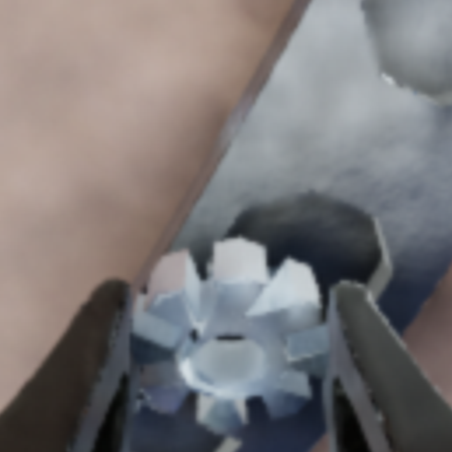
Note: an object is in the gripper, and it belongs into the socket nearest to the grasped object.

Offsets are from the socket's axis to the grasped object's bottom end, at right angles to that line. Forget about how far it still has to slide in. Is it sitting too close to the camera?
No
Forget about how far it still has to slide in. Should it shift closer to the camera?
Yes
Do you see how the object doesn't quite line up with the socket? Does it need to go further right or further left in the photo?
It needs to go further right.
